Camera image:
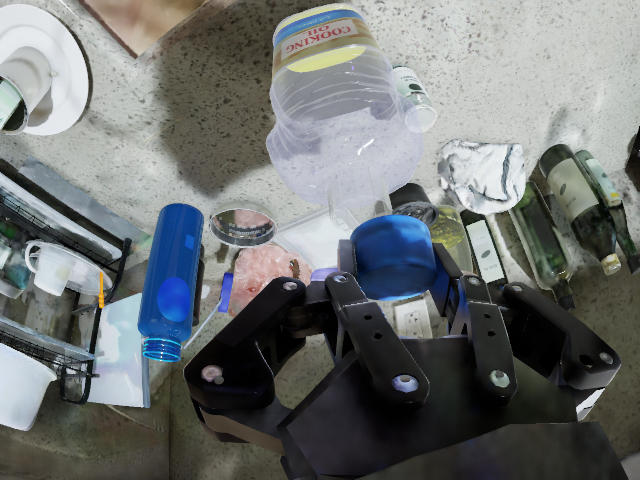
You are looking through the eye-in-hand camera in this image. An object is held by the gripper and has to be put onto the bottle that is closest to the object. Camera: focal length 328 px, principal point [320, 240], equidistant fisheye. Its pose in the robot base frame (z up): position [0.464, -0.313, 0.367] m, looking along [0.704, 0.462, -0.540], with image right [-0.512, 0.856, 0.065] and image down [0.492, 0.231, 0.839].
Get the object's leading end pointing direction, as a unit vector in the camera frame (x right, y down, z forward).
[0.01, -0.85, 0.53]

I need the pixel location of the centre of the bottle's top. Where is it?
[361, 216]

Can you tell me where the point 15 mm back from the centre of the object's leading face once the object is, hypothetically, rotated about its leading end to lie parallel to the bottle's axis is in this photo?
[394, 263]

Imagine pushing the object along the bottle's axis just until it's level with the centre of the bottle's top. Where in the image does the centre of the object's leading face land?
[382, 204]

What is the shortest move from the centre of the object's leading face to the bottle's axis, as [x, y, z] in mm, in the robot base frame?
[14.2, -4.0, 0.0]

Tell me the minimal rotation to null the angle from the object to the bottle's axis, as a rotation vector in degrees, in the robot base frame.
[-3, -3, 0]

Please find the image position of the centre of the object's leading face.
[389, 237]

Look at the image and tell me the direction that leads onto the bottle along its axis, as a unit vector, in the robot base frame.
[0.00, 0.00, -1.00]

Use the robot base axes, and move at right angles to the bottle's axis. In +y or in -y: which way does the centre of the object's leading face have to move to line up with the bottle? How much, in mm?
-y, 4 mm

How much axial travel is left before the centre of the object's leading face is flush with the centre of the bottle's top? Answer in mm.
22 mm

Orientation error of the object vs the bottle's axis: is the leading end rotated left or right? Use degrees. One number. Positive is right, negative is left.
4.2

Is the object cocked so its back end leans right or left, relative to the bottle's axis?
left

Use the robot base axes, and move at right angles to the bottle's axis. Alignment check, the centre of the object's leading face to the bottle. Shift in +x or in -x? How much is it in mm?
+x, 14 mm

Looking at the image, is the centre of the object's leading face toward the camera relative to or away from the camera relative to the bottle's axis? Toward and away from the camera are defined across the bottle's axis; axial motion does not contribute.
toward

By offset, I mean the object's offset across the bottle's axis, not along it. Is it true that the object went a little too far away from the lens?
No

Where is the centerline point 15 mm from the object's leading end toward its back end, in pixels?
[392, 263]
